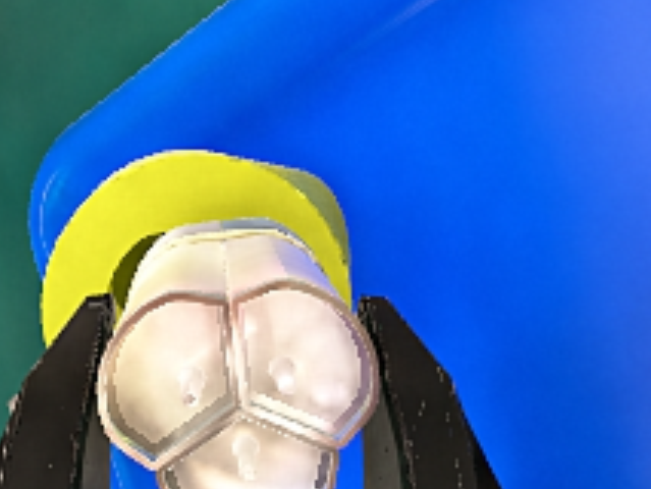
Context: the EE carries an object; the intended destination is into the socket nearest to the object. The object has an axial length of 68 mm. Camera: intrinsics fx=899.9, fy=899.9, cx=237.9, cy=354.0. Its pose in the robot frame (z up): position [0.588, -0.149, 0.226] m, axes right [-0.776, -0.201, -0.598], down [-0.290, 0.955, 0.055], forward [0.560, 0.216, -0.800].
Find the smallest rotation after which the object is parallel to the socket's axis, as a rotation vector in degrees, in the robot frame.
[0, -4, 0]
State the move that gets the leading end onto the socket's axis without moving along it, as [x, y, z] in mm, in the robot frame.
[3.0, 4.6, 2.8]
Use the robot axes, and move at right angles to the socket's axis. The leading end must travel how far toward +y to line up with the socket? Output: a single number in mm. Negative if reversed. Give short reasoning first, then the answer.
Move to the right ≈ -4.9 mm, along [-0.71, -0.20, -0.67]
Move toward the bottom of the picture ≈ 3.7 mm, along [-0.15, 0.98, -0.14]
y: -4.9 × -0.2 + 3.7 × 0.98 = 4.6 mm
So: 4.6
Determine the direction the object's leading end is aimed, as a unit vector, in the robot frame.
[0.63, 0.00, -0.77]
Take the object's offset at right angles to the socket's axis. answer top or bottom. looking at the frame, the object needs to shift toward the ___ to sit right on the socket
bottom
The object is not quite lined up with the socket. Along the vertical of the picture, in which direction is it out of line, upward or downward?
Upward
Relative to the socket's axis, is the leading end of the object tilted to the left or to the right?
Right
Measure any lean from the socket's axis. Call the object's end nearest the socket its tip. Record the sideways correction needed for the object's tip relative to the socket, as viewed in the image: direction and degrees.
Left, 4°
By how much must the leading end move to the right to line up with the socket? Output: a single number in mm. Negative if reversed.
-4.9
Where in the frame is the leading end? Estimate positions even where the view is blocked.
(230, 312)
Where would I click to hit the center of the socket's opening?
(199, 313)
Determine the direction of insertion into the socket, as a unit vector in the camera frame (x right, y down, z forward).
[-0.10, -0.24, 0.97]
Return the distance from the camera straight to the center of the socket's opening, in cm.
19.0 cm
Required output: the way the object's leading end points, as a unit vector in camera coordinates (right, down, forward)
[-0.03, -0.23, 0.97]
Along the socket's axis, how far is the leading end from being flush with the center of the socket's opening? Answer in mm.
Can't tell exactly from nearly end-on: roughly 5 to 25 mm. A side view would help.
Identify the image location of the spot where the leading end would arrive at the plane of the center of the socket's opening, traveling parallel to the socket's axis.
(223, 295)
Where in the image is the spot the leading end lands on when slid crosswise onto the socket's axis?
(204, 331)
